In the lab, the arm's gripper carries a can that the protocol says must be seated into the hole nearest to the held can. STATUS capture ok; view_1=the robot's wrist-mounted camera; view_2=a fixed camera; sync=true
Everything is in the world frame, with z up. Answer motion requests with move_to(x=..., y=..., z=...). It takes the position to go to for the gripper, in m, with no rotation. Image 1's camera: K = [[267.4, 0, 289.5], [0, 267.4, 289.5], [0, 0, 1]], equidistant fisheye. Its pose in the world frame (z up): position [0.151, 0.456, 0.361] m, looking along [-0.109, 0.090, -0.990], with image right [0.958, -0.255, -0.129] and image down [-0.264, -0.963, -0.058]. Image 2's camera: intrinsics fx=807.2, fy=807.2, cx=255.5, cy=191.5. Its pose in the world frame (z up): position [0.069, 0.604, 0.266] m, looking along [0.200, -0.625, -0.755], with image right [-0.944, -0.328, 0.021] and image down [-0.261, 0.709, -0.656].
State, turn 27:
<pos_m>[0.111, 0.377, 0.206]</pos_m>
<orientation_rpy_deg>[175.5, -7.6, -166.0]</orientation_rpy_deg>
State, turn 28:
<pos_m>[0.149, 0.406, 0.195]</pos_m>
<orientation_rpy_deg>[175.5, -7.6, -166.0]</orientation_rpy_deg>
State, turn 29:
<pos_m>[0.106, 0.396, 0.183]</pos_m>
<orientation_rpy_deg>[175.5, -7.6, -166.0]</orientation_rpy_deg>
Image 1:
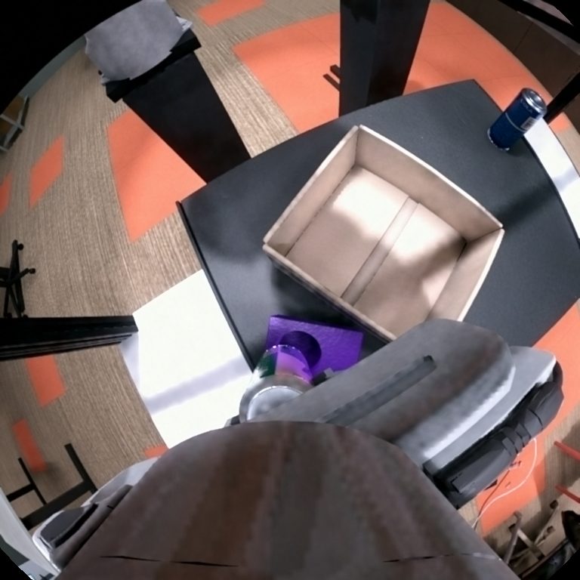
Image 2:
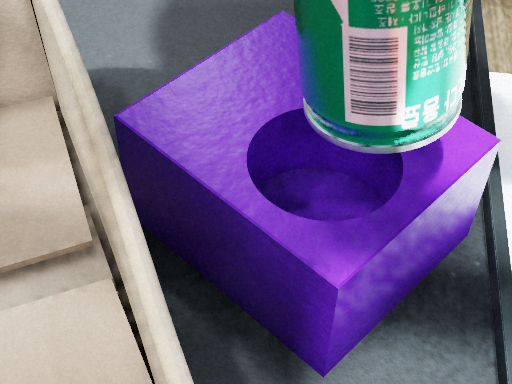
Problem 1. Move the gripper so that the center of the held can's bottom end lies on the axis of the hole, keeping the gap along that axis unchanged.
move_to(x=0.121, y=0.403, z=0.183)

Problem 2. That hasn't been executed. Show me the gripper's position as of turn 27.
[0.111, 0.377, 0.206]

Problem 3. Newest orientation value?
[175.5, -7.6, -166.0]
